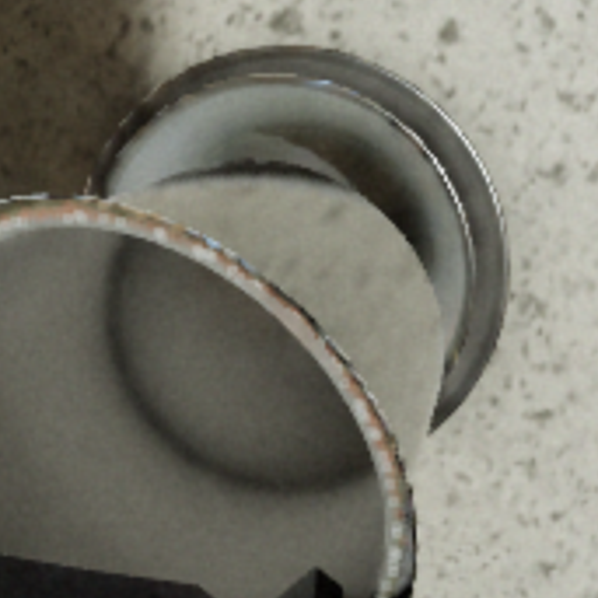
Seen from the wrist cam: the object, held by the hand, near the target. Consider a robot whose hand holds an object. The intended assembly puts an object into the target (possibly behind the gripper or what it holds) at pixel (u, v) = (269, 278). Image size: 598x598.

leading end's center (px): [264, 335]
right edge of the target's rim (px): [467, 283]
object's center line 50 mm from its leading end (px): [177, 425]
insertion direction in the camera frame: [0.22, 0.00, 0.98]
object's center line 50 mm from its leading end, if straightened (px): [206, 396]
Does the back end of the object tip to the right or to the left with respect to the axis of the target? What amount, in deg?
left, 7 degrees
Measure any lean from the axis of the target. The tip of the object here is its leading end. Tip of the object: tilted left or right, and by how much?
Right by 7°
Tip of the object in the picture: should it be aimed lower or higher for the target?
lower
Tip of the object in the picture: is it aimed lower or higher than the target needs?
higher
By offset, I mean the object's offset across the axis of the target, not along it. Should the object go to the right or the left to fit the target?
It should go to the left.
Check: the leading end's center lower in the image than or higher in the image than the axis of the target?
lower
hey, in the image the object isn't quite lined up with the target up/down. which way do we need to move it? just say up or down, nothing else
up
